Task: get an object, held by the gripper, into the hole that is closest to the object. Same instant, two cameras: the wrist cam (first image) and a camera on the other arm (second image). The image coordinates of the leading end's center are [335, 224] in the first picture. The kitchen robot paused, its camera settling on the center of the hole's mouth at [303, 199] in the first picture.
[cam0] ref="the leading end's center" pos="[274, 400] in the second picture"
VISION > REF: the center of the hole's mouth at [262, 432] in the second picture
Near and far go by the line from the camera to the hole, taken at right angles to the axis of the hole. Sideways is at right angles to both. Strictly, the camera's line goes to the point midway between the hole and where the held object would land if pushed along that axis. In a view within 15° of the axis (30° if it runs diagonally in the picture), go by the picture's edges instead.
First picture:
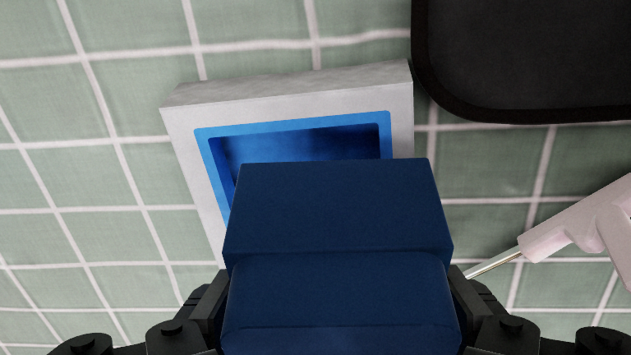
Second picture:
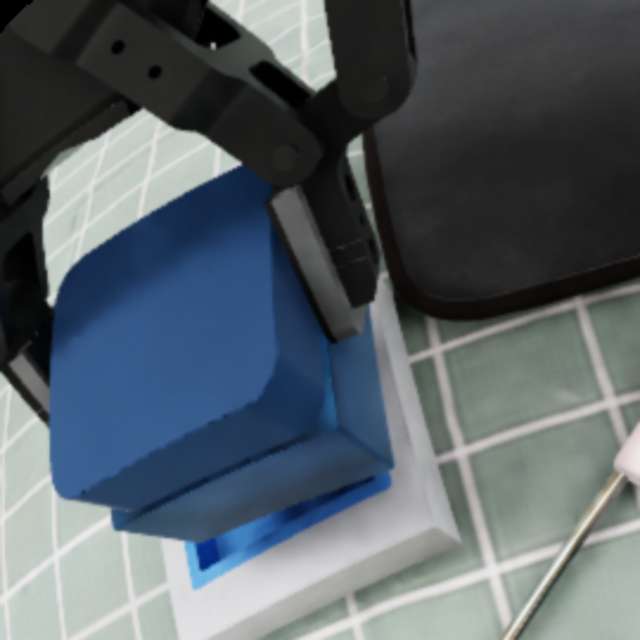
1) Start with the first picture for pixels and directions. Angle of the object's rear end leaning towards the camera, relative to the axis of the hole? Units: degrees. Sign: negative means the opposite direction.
-6.1
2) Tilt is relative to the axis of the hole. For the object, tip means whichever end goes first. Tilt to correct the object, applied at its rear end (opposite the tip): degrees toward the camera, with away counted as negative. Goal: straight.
6.1°
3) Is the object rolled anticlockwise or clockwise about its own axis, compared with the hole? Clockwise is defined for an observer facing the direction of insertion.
Clockwise
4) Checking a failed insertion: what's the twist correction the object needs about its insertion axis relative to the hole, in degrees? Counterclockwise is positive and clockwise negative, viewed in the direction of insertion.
5.8°
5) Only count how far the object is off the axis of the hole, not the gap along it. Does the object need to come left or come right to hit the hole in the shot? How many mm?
Left, 13.3 mm
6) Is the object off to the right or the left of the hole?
It's off to the right.
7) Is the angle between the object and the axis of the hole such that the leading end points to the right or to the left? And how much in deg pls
Left, 4.2 degrees
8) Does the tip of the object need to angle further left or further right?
Further right
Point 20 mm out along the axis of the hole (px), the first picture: [298, 232]
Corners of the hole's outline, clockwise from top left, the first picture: [206, 138], [378, 122], [387, 252], [246, 259]
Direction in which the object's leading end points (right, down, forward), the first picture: [0.01, -0.66, 0.75]
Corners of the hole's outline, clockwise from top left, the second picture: [177, 398], [336, 303], [375, 478], [200, 573]
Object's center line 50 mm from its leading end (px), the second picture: [172, 335]
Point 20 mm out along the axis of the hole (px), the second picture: [225, 409]
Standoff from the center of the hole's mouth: 14.2 mm
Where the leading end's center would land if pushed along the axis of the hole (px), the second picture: [299, 418]
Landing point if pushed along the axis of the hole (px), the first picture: [336, 201]
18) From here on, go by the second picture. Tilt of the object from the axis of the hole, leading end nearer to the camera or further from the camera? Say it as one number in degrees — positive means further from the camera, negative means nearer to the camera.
7.2
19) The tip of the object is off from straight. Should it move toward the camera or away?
toward
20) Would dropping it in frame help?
Yes
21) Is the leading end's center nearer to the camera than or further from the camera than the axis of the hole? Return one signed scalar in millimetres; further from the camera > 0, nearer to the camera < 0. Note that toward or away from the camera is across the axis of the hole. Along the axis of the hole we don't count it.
-9.5
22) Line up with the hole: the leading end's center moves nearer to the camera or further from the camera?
Further
